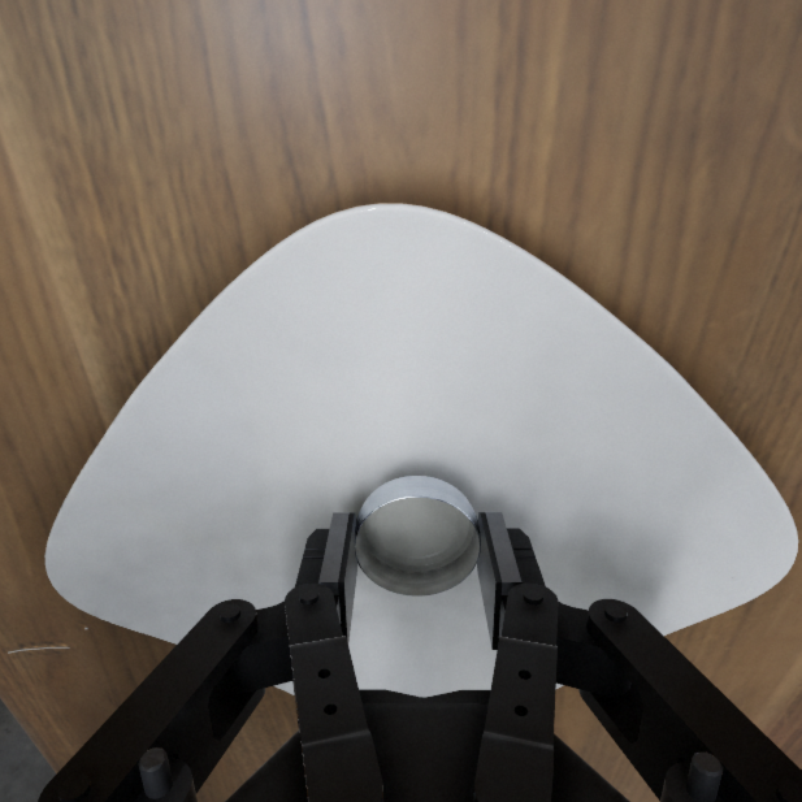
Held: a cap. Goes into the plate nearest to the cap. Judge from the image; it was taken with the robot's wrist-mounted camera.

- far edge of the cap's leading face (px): (417, 567)
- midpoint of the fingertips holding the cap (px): (417, 547)
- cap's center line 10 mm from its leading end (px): (417, 542)
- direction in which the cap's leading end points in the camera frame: [0.03, -0.47, 0.88]
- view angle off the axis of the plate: 50°
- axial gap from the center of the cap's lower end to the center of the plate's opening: 7.2 mm
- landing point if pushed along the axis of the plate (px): (416, 506)
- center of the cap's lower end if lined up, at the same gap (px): (413, 564)
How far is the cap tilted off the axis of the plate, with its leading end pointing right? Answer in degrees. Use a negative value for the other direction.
0
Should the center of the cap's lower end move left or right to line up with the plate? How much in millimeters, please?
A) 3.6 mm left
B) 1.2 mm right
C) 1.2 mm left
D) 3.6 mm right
C
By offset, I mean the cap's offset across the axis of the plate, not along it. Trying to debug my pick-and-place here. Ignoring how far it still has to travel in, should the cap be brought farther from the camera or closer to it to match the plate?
Farther
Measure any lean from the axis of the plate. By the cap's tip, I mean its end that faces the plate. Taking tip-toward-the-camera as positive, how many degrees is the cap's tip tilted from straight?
-10 degrees
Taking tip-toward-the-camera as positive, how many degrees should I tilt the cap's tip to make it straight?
10 degrees
